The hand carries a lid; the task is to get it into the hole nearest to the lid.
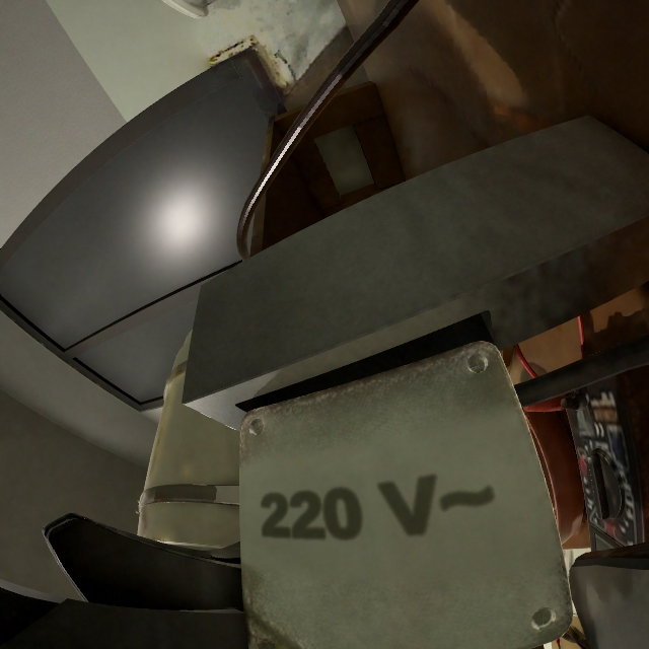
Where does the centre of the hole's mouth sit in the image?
(360, 377)

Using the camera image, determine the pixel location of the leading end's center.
(363, 389)

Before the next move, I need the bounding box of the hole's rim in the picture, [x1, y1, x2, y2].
[232, 308, 493, 422]

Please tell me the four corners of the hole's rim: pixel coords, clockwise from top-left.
(232, 404), (489, 308), (493, 341), (264, 422)

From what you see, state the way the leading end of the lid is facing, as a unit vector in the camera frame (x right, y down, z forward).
[-0.09, -0.78, 0.63]

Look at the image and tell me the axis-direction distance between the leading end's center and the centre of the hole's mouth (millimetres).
2.9 mm

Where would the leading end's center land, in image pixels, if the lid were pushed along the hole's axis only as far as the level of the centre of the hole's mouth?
(362, 380)

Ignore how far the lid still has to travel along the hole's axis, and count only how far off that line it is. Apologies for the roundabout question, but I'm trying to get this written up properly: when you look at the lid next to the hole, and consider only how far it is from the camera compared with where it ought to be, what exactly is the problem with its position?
It's too far from the camera

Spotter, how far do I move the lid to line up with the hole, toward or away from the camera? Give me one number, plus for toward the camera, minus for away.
+2.4 mm

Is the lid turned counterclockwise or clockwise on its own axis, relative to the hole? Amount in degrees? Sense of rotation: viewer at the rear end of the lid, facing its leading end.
Clockwise, 3°

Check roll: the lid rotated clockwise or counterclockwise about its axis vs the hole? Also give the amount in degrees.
Clockwise, 3°

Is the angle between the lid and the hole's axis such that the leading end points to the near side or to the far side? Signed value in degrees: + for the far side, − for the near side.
0

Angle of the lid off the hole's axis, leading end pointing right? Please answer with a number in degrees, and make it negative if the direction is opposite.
+1

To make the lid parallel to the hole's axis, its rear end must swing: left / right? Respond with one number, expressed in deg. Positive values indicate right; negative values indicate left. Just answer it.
+1
